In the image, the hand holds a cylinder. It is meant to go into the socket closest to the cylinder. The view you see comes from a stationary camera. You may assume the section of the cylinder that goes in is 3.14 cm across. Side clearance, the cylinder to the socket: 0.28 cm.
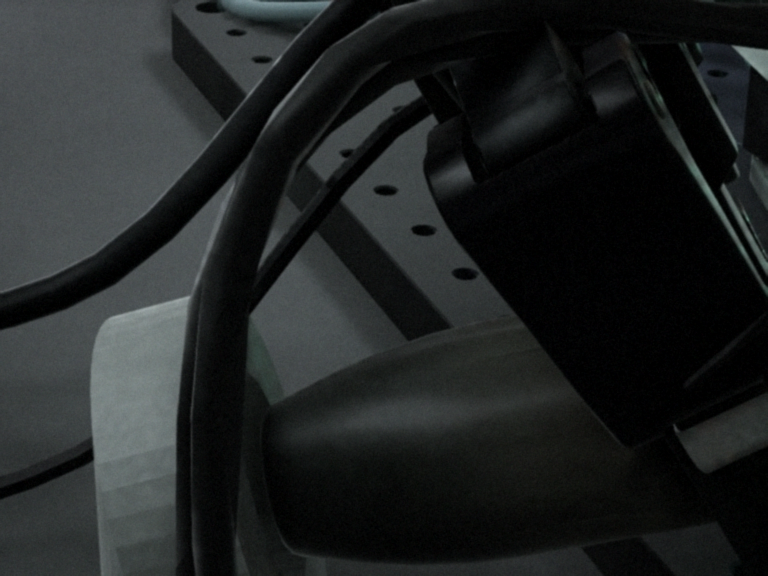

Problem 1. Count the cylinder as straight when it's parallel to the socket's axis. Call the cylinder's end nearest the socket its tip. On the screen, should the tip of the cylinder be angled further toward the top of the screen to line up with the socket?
No
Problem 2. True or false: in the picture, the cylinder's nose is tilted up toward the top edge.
True
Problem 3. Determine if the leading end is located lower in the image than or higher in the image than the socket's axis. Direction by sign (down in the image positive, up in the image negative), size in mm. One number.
0.5
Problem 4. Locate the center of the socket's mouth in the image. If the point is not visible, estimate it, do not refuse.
(272, 479)
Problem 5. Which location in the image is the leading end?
(277, 481)
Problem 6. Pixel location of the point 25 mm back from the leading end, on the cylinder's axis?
(423, 453)
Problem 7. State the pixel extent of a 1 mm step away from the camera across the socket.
1.2
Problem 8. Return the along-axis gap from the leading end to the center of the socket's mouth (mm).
1.2 mm
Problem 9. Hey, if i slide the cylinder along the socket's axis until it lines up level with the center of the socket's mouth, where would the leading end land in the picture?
(270, 483)
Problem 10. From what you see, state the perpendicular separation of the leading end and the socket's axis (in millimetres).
2.6 mm
